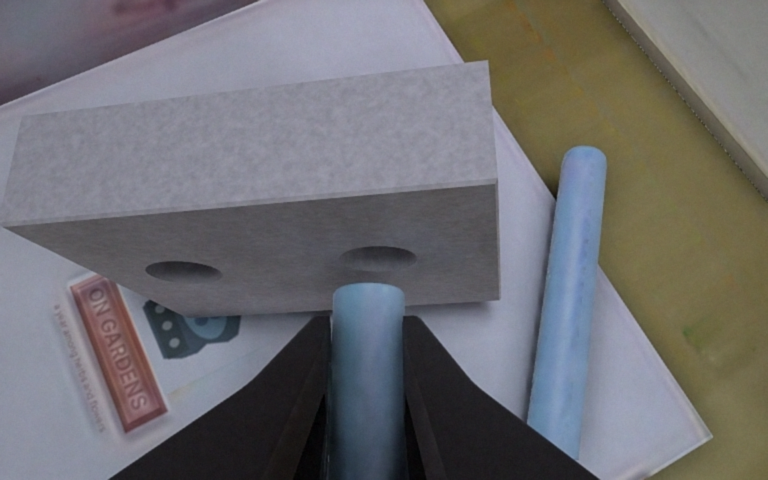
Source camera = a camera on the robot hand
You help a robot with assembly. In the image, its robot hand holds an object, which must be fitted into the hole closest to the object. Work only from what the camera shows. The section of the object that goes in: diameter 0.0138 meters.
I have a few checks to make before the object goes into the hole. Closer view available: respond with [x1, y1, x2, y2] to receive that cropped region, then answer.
[180, 140, 520, 480]
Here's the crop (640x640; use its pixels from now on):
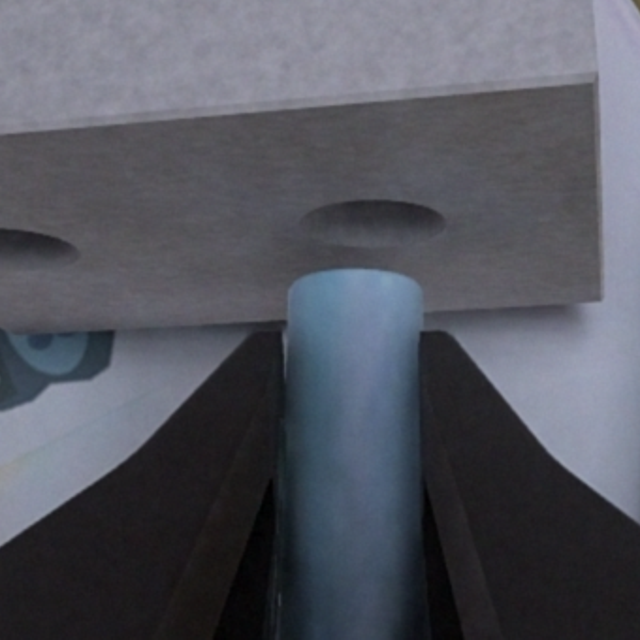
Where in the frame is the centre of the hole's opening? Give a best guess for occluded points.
(372, 225)
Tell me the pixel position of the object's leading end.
(355, 287)
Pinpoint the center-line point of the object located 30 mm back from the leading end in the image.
(353, 596)
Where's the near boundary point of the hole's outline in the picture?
(373, 199)
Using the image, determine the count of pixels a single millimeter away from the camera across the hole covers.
3.2
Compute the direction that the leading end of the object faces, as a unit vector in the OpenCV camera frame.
[0.00, -0.93, 0.36]
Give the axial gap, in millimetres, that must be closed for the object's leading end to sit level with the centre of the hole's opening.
5 mm
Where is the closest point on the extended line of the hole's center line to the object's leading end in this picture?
(373, 275)
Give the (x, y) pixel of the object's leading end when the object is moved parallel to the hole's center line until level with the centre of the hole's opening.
(355, 238)
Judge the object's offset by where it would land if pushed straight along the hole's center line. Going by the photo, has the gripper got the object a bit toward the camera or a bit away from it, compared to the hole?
A bit away from the camera, 4 mm.
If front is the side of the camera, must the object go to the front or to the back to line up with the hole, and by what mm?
To the front, 4 mm.
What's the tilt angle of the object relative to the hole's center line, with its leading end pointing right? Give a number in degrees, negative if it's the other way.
+1
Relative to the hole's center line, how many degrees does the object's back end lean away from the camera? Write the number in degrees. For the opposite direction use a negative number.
0
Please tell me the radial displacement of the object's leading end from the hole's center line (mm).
5 mm
